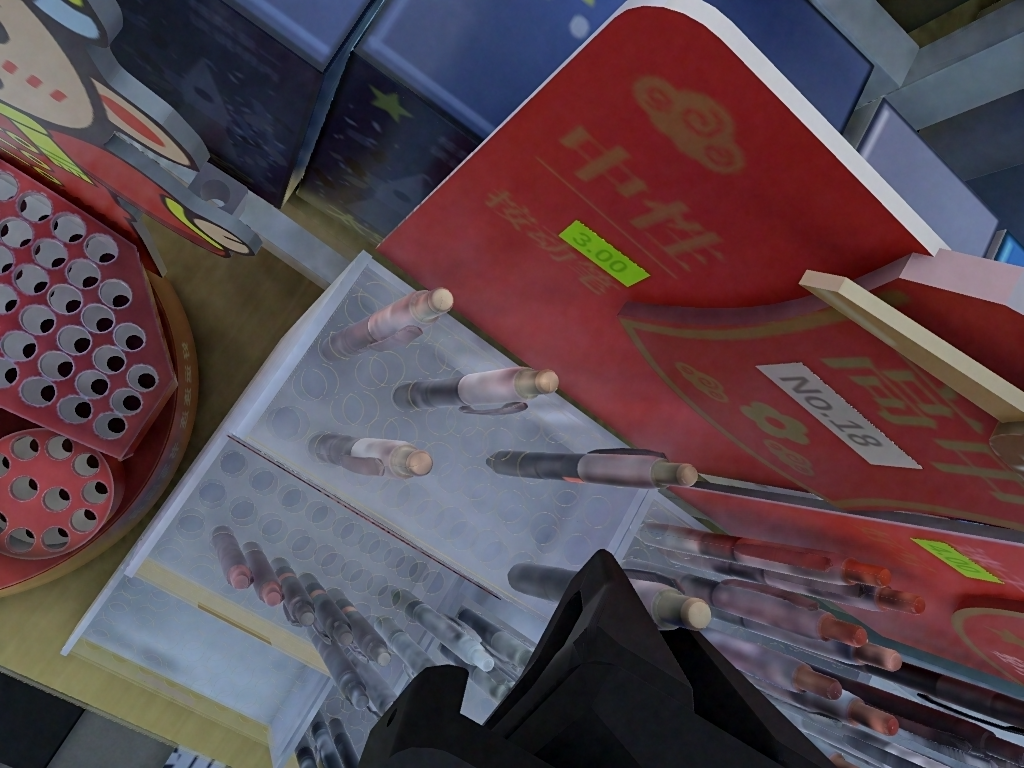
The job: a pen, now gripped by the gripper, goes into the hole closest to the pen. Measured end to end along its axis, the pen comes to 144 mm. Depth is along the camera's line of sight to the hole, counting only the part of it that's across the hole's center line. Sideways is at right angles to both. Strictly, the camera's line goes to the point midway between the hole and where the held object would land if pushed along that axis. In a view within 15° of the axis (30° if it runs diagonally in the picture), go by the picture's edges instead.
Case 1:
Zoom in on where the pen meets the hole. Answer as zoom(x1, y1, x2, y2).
zoom(450, 520, 570, 640)
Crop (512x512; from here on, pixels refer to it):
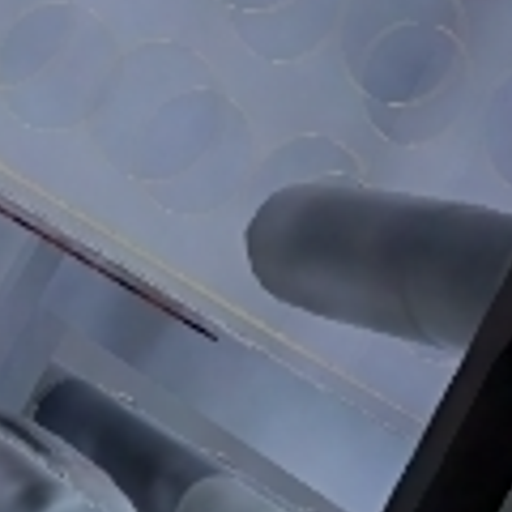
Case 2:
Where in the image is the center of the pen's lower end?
[263, 235]
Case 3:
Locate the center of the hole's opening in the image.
[310, 206]
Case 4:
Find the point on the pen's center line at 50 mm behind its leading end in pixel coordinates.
[436, 273]
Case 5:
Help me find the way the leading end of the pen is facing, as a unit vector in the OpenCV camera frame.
[-0.26, 0.19, 0.95]
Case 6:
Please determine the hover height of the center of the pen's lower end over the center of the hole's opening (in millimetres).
2.2 mm
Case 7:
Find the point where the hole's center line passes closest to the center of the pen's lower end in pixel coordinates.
[319, 211]
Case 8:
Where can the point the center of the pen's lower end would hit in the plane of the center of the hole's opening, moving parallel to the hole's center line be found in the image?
[254, 230]
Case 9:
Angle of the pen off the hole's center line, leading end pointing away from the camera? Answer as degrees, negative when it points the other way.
10
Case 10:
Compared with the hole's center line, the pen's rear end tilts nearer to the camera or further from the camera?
nearer
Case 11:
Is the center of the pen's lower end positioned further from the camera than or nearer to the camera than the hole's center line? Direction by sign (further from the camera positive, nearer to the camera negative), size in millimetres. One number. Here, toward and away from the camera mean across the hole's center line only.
-3.9
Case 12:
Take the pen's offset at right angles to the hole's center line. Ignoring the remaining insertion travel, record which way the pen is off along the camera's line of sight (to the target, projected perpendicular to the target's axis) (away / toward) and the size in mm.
Toward, 3.9 mm
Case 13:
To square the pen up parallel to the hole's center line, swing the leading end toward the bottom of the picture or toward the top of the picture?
up
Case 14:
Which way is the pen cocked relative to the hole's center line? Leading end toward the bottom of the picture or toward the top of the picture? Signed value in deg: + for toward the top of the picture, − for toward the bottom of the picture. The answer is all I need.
-5
